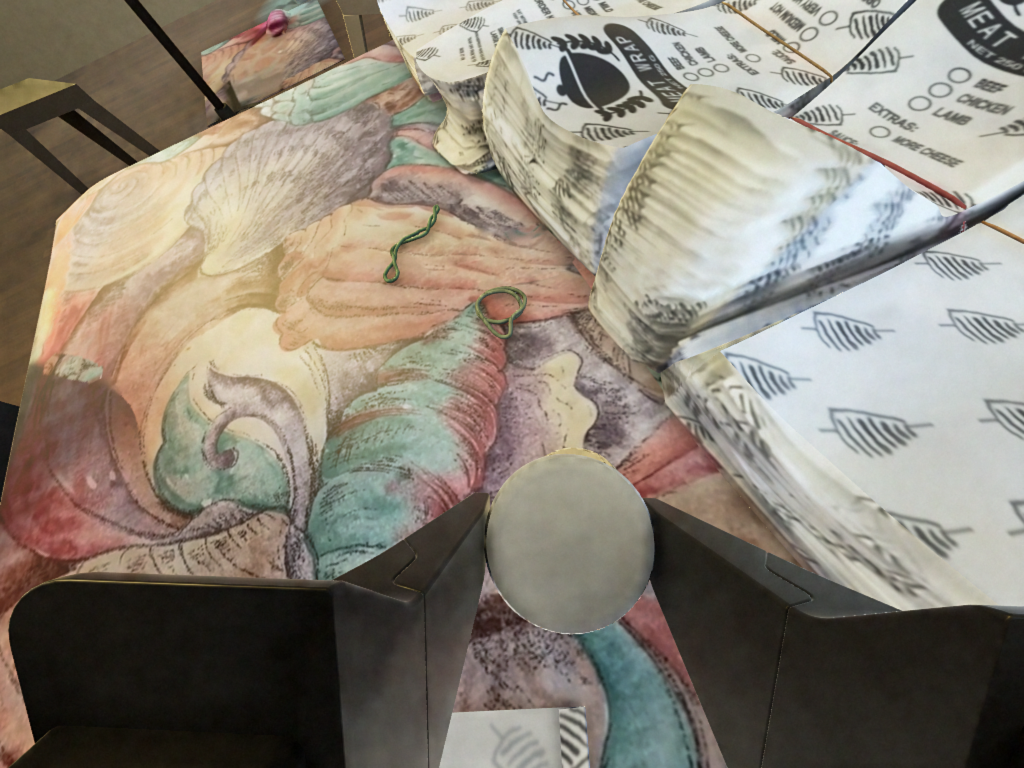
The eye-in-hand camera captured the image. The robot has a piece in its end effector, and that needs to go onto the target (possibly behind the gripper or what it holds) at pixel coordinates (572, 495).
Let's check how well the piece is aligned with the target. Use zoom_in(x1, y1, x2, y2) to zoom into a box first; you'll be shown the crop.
zoom_in(370, 390, 730, 750)
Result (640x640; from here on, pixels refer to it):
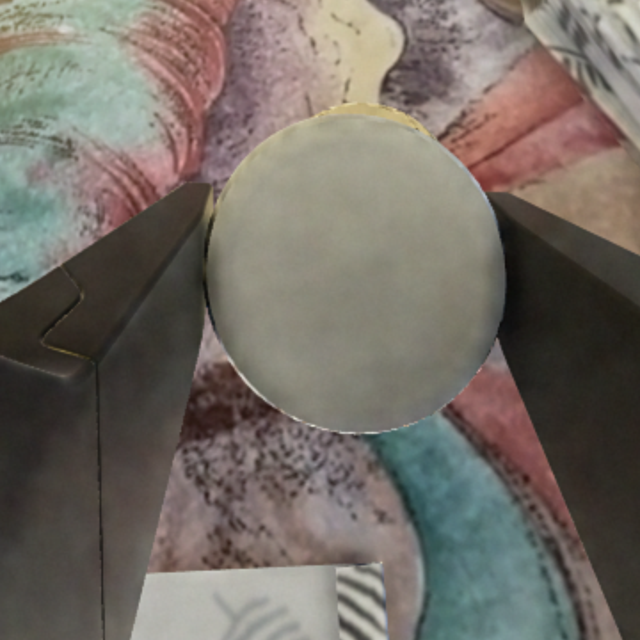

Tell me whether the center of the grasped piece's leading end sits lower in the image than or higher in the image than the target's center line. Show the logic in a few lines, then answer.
Leading end at [348, 257], target at [359, 187]
Gap along the axis ≈ 40.3 mm
Pushed straight on, it lands at [366, 272]
Its miss has a component of 85.4 px down in the image
Scale that way ≈ 5.42 px/mm
Offset = 85.4 / 5.42 = 15.8 mm
Answer: lower

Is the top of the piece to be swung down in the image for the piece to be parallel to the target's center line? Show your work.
Leading end at [348, 257]
10 mm back along its center line: [357, 274]
If it were straight, that would be at [341, 251]
The difference has a component of 22.5 px down in the image
At about 8.54 px/mm, that's 22.5 / 8.54 = 2.6 mm
Its top leans asin(2.6 / 10) = 15° that way, so its leading end points up in the image
Answer: no

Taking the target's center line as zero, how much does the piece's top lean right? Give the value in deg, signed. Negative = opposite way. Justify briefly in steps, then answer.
Leading end at [348, 257]
10 mm back along its center line: [357, 274]
If it were straight, that would be at [341, 251]
The difference has a component of 13.9 px right
At about 8.0 px/mm, that's 13.9 / 8.0 = 1.7 mm
Its top leans asin(1.7 / 10) = 10° that way, so its leading end points left
Answer: 10
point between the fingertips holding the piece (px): [332, 222]
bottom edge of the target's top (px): [364, 279]
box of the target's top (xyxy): [276, 105, 447, 278]
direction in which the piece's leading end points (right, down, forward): [0.02, 0.17, 0.99]
